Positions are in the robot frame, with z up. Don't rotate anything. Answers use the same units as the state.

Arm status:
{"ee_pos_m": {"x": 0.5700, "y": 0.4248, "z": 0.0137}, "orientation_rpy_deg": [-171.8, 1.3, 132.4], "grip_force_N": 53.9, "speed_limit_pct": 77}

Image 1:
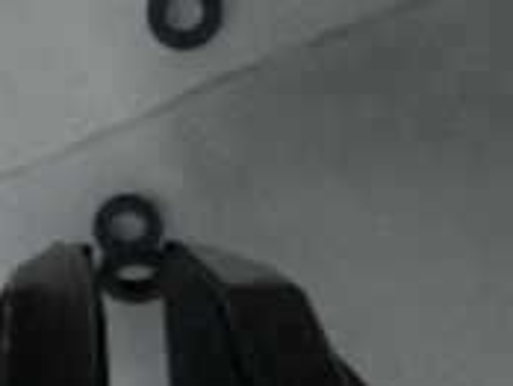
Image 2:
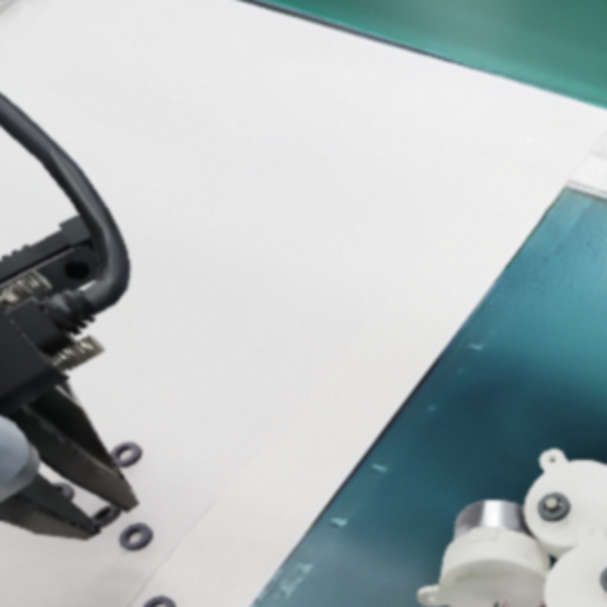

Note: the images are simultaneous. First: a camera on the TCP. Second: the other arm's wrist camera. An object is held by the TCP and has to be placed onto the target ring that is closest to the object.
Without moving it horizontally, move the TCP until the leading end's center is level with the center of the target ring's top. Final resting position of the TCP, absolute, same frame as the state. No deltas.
{"x": 0.5700, "y": 0.4248, "z": 0.0020}
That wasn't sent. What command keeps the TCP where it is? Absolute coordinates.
{"x": 0.5700, "y": 0.4248, "z": 0.0137}
